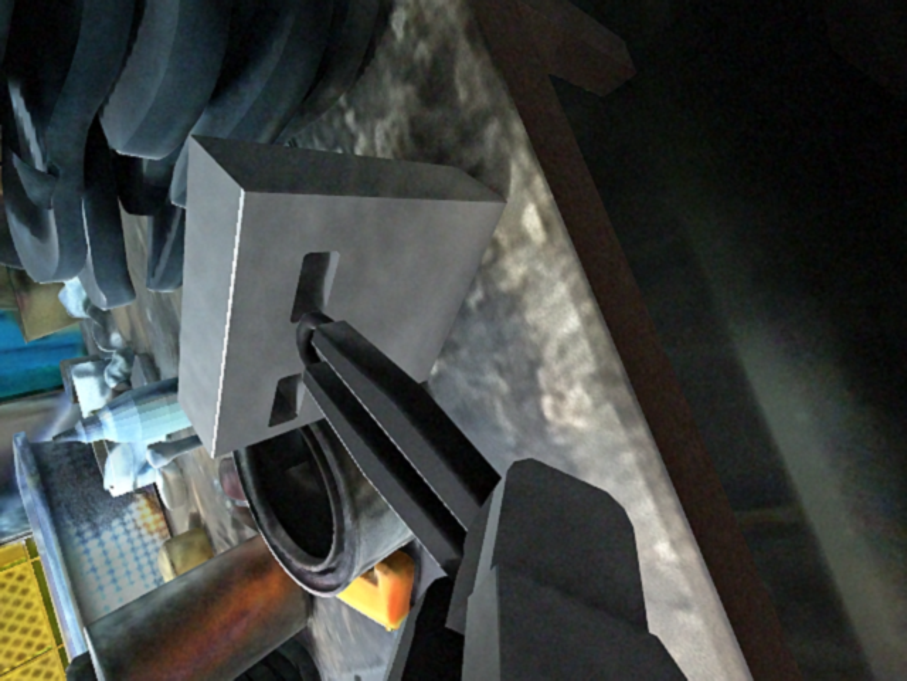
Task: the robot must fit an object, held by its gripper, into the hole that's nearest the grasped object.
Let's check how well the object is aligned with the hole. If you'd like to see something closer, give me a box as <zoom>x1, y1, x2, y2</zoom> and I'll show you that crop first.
<zoom>180, 200, 540, 560</zoom>
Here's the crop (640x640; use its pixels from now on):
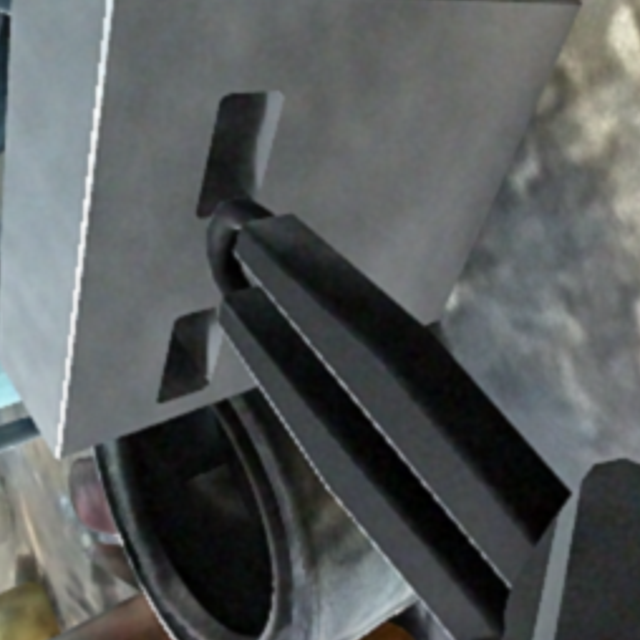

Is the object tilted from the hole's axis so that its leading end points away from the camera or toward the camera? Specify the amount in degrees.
0.2° toward

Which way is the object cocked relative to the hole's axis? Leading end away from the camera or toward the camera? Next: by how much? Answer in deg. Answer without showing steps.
0.2° toward

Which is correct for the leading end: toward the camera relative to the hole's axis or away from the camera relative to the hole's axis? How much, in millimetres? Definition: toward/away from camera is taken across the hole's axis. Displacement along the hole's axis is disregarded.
8 mm toward

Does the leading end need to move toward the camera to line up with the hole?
no

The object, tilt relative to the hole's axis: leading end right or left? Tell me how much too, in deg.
0.1° left

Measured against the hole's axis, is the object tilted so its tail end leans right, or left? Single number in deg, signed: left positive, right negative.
-0.1

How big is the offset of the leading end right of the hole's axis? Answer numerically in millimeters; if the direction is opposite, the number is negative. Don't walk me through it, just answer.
-8
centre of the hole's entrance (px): (239, 156)
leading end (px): (214, 220)
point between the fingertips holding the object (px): (571, 630)
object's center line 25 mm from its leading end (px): (327, 351)
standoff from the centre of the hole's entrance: 13 mm
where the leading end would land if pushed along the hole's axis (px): (165, 162)
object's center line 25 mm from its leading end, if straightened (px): (326, 351)
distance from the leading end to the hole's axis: 11 mm
